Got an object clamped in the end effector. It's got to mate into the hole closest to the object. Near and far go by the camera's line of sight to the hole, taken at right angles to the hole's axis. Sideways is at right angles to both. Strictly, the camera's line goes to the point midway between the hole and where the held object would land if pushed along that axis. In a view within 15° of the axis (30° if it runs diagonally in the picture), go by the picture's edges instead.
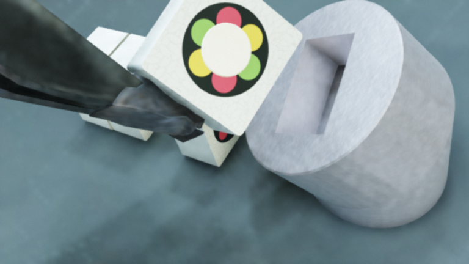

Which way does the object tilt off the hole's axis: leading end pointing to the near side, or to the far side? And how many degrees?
Near side, 16°
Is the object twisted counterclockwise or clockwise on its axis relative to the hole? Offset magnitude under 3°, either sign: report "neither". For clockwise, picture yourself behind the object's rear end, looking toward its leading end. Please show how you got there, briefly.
Across its leading end, its midline runs from (227, 134) to (288, 37)
Matched to the hole, that would run from (232, 134) to (282, 39)
So it's rolled about 11° clockwise
Answer: Clockwise
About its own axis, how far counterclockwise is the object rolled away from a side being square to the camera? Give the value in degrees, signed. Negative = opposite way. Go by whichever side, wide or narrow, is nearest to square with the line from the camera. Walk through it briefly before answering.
Across its leading end, its midline runs from (227, 134) to (288, 37)
Square to the camera, that would run from (223, 131) to (294, 38)
So it's rolled about 14° counterclockwise
Answer: 14
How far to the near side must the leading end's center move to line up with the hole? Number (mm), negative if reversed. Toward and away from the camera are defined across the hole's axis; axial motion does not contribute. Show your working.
Leading end at (258, 85), hole at (314, 83)
Gap along the axis ≈ 33.4 mm
Pushed straight in, it lands at (320, 127)
Its miss has a component of 30.6 px to the near side
Scale that way ≈ 1.8 px/mm
Offset = 30.6 / 1.8 = 17.0 mm
Answer: -17.0
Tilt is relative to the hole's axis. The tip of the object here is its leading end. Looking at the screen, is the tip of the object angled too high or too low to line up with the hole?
Too low
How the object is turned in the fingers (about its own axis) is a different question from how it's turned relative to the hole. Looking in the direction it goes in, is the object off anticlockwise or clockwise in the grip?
clockwise
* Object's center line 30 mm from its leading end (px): (185, 30)
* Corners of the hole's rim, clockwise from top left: (305, 39), (356, 32), (324, 134), (274, 132)
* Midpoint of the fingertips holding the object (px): (229, 78)
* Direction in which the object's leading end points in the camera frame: [0.76, 0.54, 0.36]
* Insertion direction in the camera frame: [0.70, 0.40, 0.59]
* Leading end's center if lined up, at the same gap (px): (255, 40)
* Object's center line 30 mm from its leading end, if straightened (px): (190, 39)
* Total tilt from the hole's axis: 16°
